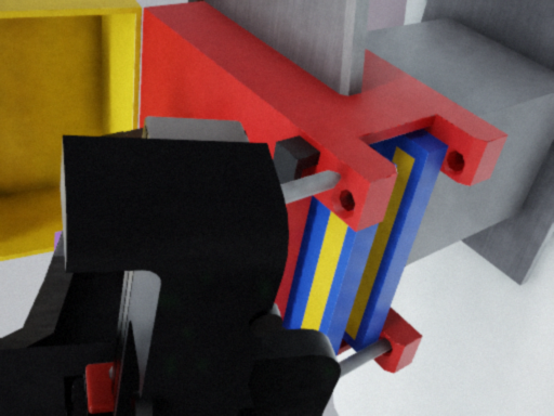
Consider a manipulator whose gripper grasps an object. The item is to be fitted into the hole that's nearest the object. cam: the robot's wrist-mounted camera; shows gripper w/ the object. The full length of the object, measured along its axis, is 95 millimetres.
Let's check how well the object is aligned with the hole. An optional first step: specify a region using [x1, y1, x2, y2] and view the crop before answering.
[220, 90, 380, 250]
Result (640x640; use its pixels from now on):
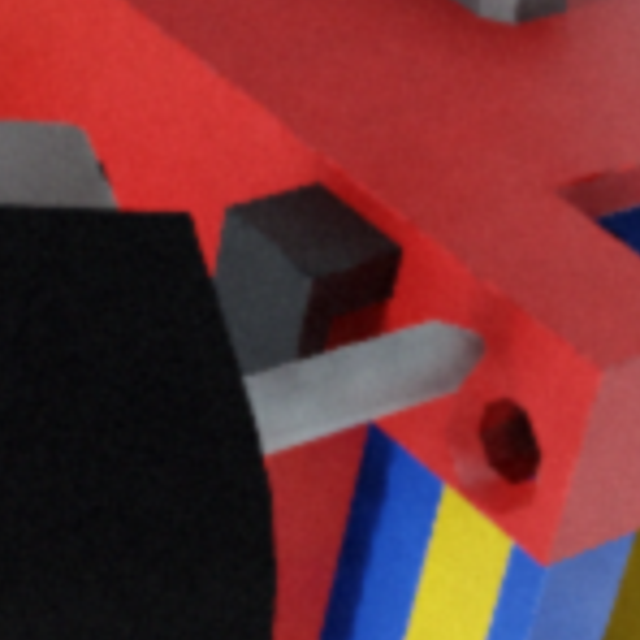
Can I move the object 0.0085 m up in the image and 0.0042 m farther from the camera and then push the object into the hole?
Not yet. That move goes the wrong way. Swing the object's rear end 4.1° farther from the camera, pivoting on its leading end. Shift the object 0.0085 m down in the image and 0.0042 m farther from the camera. Then guide it straight in.
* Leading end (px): (478, 344)
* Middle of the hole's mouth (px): (493, 447)
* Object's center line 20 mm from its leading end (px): (302, 401)
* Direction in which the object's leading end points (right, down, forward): [0.75, -0.25, 0.62]
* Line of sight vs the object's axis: 45.8°
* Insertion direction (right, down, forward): [0.78, -0.27, 0.56]
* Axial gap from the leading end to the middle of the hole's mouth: 0.0014 m
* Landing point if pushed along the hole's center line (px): (490, 340)
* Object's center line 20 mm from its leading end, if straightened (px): (291, 406)
